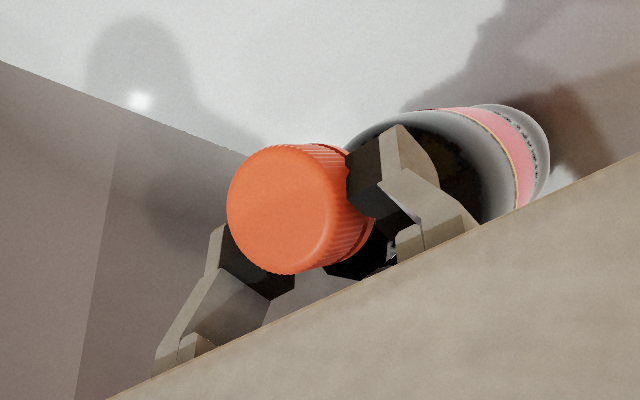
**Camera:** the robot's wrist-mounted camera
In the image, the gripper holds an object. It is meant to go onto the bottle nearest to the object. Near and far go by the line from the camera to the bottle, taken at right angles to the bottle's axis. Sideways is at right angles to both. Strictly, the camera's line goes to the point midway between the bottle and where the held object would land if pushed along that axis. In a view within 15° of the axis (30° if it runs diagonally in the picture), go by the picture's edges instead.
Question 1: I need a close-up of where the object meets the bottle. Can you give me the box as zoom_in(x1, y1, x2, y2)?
zoom_in(150, 70, 450, 370)
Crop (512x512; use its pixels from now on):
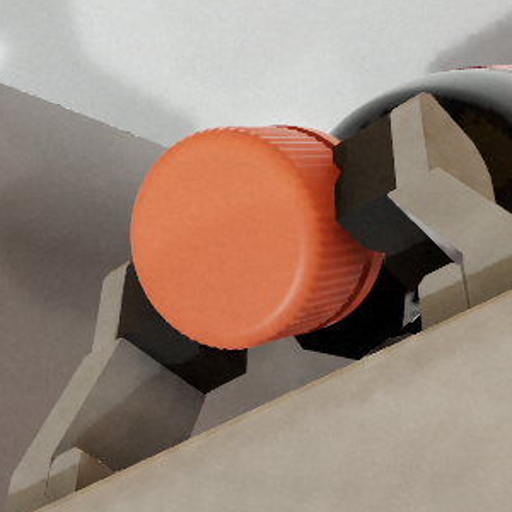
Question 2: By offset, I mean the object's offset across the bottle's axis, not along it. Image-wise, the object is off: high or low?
High
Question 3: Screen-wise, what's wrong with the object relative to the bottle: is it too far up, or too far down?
It's too far up on the screen.
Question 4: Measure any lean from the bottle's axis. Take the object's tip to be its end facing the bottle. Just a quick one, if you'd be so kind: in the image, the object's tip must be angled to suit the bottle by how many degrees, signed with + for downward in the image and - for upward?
-6°
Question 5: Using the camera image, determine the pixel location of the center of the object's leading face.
(291, 229)
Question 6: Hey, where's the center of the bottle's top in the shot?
(335, 284)
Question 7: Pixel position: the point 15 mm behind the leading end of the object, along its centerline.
(240, 236)
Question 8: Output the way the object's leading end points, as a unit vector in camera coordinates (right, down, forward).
[0.46, -0.06, 0.89]
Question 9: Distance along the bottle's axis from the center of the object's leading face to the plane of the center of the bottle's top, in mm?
11.5 mm
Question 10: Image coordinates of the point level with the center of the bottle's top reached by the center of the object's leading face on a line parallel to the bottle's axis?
(322, 217)
